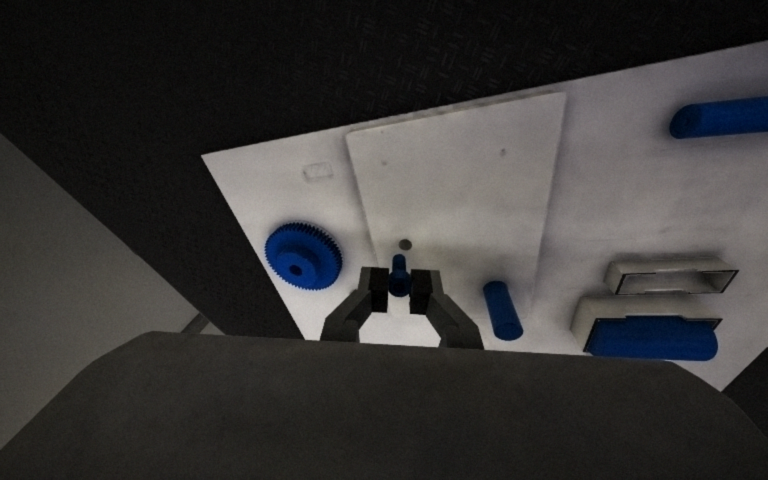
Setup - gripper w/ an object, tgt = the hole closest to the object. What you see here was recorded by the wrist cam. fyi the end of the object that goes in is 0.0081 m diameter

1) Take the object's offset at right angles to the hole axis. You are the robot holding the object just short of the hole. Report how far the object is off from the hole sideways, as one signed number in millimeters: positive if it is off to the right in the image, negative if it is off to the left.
-2.4 mm
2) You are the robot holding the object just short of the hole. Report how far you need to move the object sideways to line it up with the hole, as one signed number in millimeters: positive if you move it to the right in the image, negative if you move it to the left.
+2.4 mm
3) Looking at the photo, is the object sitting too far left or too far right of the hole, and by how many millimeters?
Too far left, 2.4 mm
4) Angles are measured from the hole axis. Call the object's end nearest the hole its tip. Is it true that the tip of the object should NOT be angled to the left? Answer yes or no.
yes
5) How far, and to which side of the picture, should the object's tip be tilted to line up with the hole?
6° to the right
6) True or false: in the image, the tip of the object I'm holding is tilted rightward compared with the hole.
False
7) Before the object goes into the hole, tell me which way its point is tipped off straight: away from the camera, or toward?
Away
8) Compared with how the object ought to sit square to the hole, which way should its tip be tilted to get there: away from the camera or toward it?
Toward it
